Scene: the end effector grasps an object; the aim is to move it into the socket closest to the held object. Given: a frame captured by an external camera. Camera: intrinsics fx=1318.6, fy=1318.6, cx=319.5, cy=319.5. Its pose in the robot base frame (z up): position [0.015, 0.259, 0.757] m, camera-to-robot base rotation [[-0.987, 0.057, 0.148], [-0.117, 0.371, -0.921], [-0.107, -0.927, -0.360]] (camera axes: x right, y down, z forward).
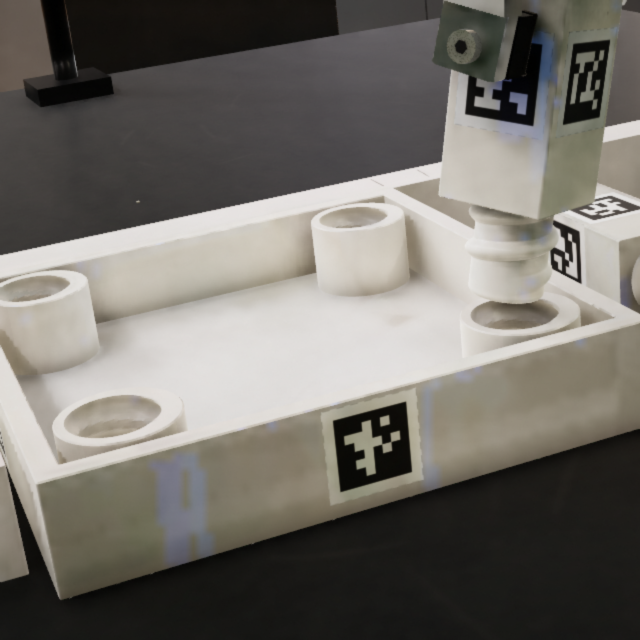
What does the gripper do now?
Tilt the object's top 10 deg left and 4 deg closer to the camera, pivoting on its bottom. Move the object 2 mm right and 4 mm farther from the camera. Then slide it straight in.
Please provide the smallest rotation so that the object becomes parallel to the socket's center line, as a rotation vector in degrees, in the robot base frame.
[-4, 10, 0]
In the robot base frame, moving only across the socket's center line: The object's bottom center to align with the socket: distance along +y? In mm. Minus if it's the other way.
-4
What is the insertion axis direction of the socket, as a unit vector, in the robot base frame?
[0.00, 0.00, -1.00]
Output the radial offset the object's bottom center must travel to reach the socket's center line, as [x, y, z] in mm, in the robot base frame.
[-2.2, -3.9, 0.0]
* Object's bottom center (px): (505, 293)
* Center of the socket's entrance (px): (514, 312)
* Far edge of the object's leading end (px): (504, 282)
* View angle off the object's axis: 73 deg
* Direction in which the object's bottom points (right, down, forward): [-0.07, 0.94, 0.32]
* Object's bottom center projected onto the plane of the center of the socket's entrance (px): (506, 318)
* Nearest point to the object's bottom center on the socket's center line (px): (513, 287)
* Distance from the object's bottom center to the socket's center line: 4 mm
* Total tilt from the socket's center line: 11 deg
